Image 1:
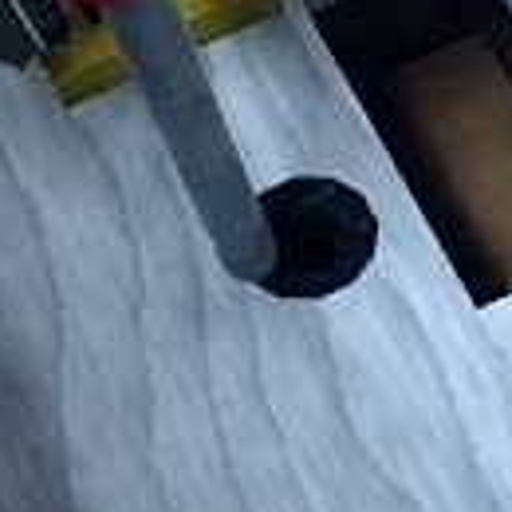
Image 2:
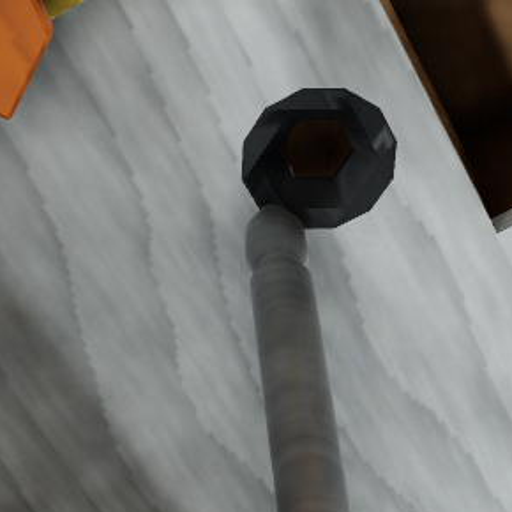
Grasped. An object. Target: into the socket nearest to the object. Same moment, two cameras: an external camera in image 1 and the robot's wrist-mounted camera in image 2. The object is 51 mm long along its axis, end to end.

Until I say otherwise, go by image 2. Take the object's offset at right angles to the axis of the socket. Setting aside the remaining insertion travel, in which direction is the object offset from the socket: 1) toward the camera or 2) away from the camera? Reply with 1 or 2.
2

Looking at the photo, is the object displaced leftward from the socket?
Yes

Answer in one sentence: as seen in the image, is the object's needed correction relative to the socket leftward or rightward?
Its needed correction is rightward.

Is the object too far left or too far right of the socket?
left

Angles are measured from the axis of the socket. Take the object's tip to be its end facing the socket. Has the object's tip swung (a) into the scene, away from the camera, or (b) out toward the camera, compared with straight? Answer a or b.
b

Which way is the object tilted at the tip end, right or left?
Right

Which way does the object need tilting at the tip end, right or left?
Left

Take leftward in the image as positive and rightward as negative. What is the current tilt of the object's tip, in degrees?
-2°
